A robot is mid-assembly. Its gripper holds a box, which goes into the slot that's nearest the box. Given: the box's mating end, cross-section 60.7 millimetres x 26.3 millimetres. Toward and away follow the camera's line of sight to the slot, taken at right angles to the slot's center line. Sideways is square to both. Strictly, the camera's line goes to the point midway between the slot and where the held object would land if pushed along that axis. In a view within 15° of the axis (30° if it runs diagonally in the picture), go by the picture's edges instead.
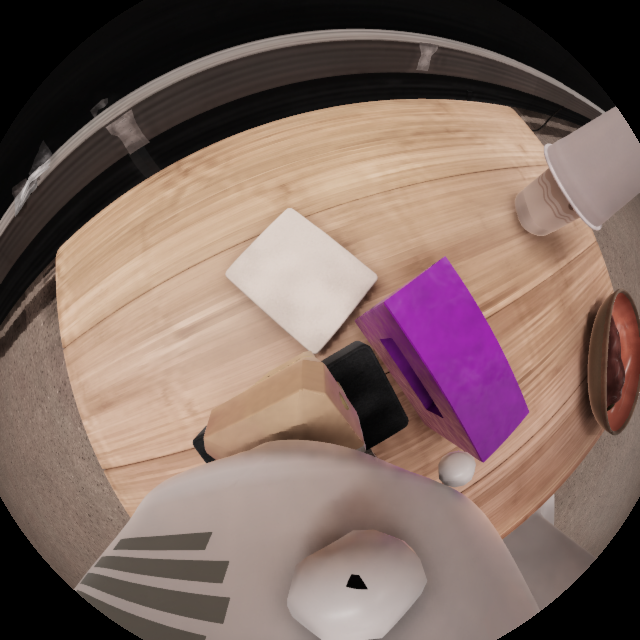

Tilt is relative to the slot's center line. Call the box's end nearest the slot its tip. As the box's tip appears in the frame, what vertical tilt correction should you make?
Tip tilted up

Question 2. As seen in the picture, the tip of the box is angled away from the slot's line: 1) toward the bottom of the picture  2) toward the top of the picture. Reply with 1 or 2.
1

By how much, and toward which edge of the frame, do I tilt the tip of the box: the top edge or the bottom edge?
5° toward the top edge

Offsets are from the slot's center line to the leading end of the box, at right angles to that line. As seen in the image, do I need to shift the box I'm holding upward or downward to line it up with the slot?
downward

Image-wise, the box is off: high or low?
High
